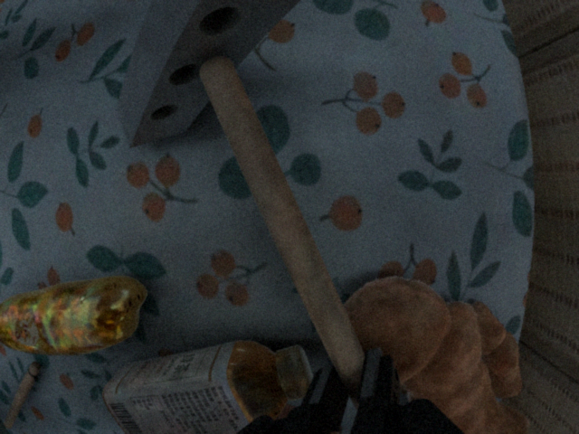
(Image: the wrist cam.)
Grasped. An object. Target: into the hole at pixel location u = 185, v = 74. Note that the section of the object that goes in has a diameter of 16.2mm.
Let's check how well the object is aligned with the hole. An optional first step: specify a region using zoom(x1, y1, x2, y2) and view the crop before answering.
zoom(110, 0, 270, 160)
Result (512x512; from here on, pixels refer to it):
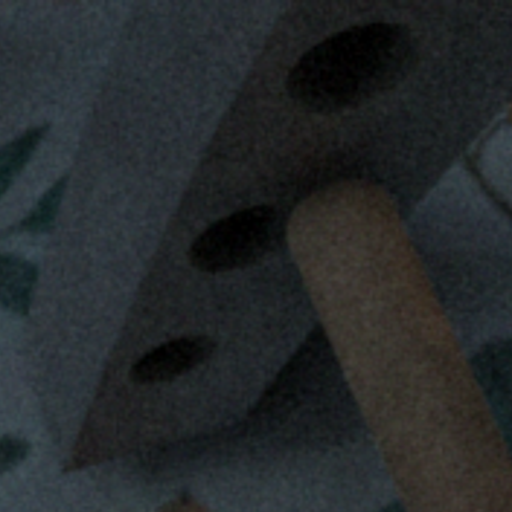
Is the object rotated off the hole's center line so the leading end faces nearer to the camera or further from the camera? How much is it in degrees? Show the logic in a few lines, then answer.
If it were straight, the object would be seen about 62° from end-on
It's seen about 61° from end-on
Its tail end leans 62 - 61 = 1° nearer to the camera, so its leading end points further from the camera
So: Further, 1°
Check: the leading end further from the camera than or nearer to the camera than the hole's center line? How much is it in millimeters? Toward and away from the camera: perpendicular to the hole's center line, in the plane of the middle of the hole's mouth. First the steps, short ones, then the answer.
Leading end at [328, 197], hole at [242, 239]
Gap along the axis ≈ 1.1 mm
Pushed straight in, it lands at [325, 192]
Its miss has a component of 10.3 px nearer to the camera
Scale that way ≈ 3.0 px/mm
Offset = 10.3 / 3.0 = 3.4 mm
So: Nearer, 3.4 mm
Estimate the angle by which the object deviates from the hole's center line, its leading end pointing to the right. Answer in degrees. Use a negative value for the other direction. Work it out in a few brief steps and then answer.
Leading end at [328, 197]
30 mm back along its center line: [405, 366]
If it were straight, that would be at [403, 368]
The difference has a component of 1.8 px to the right
At about 7.2 px/mm, that's 1.8 / 7.2 = 0.2 mm
Its tail end leans asin(0.2 / 30) = 0° that way
So: 0
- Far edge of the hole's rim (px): [254, 261]
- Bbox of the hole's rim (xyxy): [186, 205, 297, 272]
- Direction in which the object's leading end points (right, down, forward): [-0.42, -0.91, -0.07]
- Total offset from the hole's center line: 14.5 mm
